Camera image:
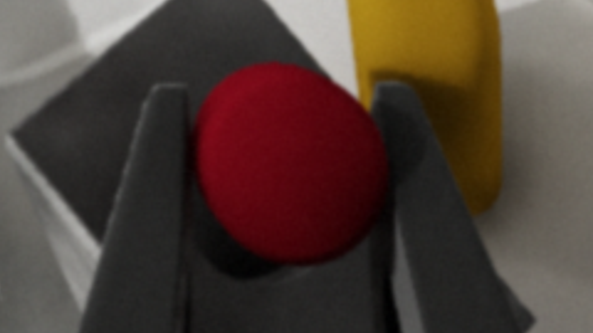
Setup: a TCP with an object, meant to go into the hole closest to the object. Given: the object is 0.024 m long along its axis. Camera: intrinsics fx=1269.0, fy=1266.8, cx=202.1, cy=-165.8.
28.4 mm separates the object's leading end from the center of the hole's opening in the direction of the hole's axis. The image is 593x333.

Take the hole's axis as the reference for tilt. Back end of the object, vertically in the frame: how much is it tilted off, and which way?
5°, down
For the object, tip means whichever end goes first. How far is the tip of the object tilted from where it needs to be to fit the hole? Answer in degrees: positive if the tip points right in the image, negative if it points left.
+5°
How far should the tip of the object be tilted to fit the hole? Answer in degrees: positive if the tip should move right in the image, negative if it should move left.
-5°
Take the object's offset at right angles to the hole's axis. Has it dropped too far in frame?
No
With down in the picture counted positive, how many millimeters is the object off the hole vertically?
-4.2 mm
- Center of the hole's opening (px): [259, 200]
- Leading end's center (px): [279, 154]
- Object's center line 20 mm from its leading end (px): [310, 168]
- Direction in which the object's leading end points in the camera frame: [-0.07, 0.19, 0.98]
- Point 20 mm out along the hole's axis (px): [296, 200]
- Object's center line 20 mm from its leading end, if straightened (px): [329, 145]
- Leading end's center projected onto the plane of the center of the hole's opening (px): [228, 163]
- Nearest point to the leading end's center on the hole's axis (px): [316, 199]
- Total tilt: 7°
